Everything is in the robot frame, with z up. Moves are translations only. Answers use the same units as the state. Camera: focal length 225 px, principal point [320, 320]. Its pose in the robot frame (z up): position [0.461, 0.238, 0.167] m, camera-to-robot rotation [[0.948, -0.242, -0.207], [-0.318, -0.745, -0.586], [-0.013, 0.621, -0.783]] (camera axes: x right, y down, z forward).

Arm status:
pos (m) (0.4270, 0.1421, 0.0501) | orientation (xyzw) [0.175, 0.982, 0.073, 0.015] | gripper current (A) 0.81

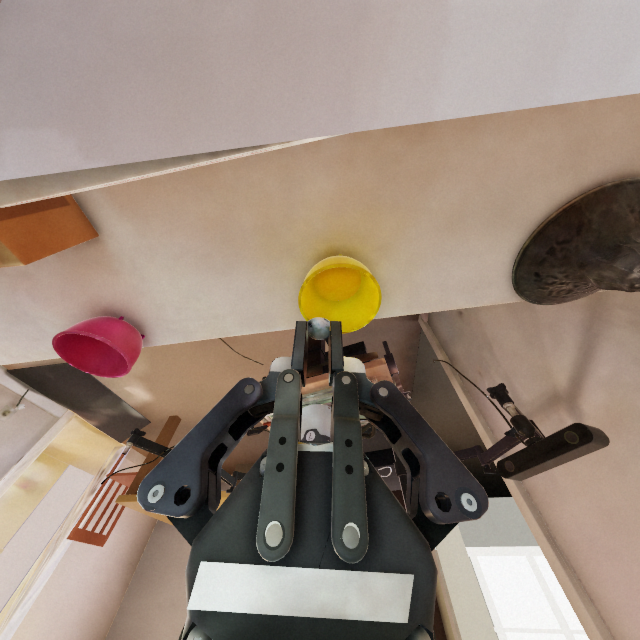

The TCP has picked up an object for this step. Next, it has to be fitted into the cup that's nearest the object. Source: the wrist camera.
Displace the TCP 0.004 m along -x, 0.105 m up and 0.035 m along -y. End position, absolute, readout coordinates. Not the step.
(0.4230, 0.1071, 0.1551)

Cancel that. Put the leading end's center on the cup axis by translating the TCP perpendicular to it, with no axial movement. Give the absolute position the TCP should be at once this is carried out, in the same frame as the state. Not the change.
(0.4437, 0.1476, 0.0501)
